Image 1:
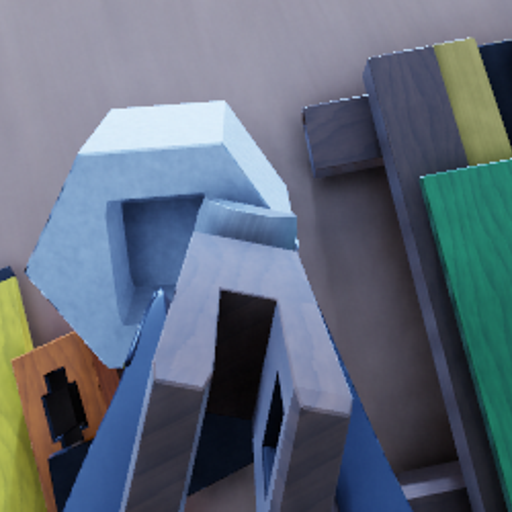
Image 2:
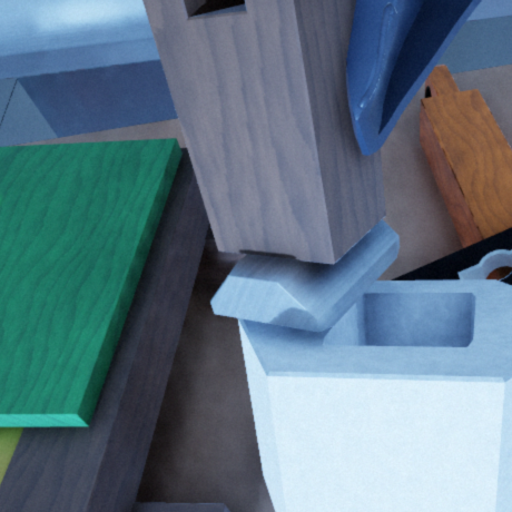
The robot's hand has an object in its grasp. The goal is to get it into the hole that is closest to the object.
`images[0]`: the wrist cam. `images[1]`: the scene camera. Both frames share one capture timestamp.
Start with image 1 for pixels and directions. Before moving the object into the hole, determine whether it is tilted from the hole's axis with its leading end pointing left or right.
Right

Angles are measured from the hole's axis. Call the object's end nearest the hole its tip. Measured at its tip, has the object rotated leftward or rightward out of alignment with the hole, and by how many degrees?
Rightward, 2°

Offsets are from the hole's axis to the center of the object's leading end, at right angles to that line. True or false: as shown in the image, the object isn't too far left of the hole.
True

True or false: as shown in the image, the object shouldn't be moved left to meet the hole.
False

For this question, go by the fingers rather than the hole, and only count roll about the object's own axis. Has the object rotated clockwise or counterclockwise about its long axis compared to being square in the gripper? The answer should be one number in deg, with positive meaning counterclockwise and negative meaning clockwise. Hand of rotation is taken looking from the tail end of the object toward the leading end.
-13

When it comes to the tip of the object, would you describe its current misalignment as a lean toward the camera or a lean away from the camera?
Away

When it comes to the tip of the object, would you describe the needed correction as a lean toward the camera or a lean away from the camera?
Toward

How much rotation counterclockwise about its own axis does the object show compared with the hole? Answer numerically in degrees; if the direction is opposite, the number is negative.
-16

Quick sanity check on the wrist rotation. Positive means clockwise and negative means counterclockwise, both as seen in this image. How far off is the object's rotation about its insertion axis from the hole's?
16°
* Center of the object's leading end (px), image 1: (236,272)
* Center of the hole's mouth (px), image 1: (162,260)
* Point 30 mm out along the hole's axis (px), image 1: (145,334)
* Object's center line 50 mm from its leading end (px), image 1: (236,364)
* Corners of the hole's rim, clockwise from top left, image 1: (103,201), (207,192), (218,316), (119,326)
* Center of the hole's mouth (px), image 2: (406,315)
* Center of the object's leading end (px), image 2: (312,282)
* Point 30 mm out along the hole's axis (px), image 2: (404,151)
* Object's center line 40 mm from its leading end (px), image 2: (269,54)
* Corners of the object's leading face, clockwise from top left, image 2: (211,317), (304,241), (404,251), (324,338)
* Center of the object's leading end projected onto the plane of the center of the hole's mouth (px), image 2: (315,313)
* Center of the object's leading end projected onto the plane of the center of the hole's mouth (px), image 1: (236,259)

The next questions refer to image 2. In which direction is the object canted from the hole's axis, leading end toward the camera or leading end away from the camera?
Away

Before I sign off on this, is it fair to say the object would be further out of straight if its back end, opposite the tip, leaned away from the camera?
No
